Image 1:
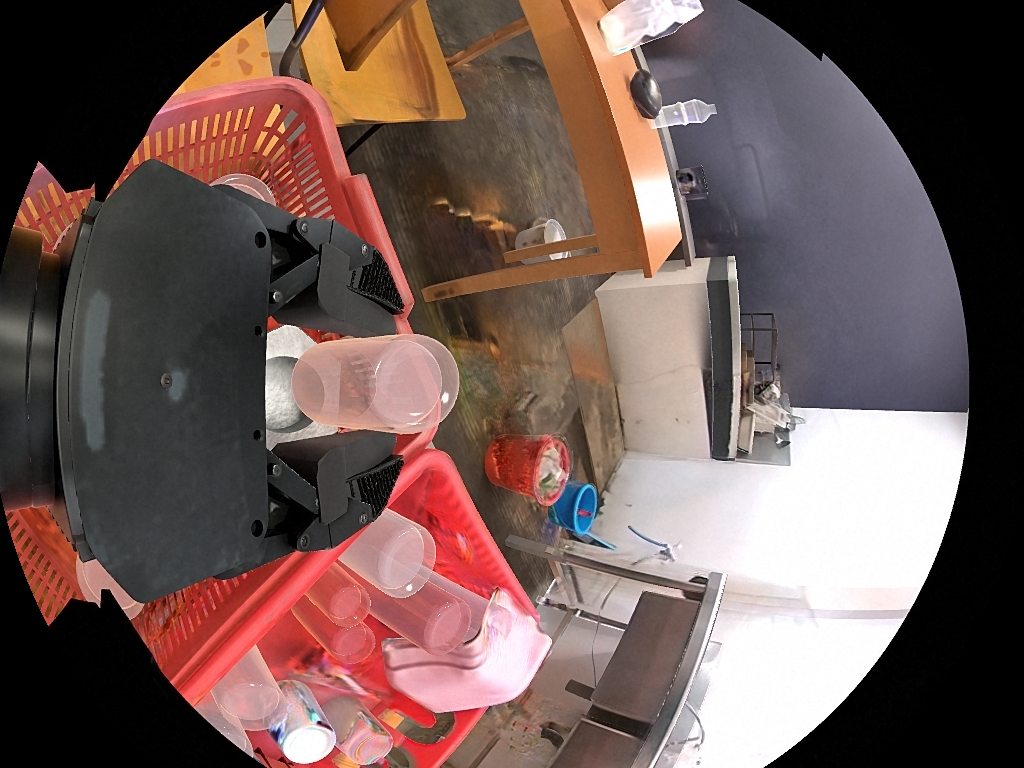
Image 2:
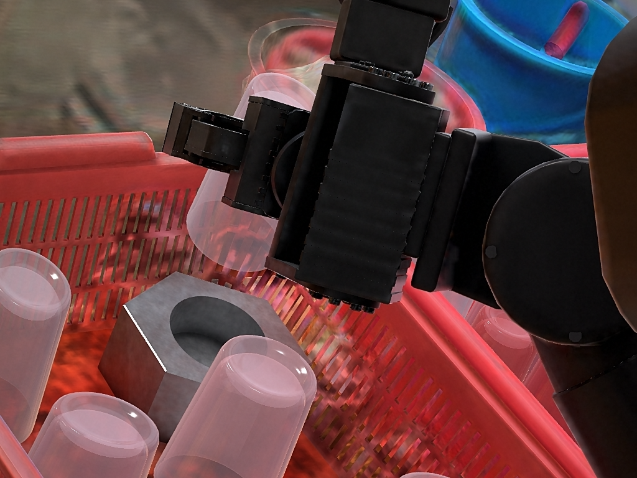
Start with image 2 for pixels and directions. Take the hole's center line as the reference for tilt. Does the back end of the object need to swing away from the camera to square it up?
Yes
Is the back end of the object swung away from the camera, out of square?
No
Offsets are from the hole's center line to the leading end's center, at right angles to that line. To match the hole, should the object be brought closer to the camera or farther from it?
Closer
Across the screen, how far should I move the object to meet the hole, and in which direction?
14.5 mm to the right
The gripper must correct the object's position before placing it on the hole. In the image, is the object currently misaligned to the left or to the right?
To the left
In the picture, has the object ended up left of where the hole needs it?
Yes
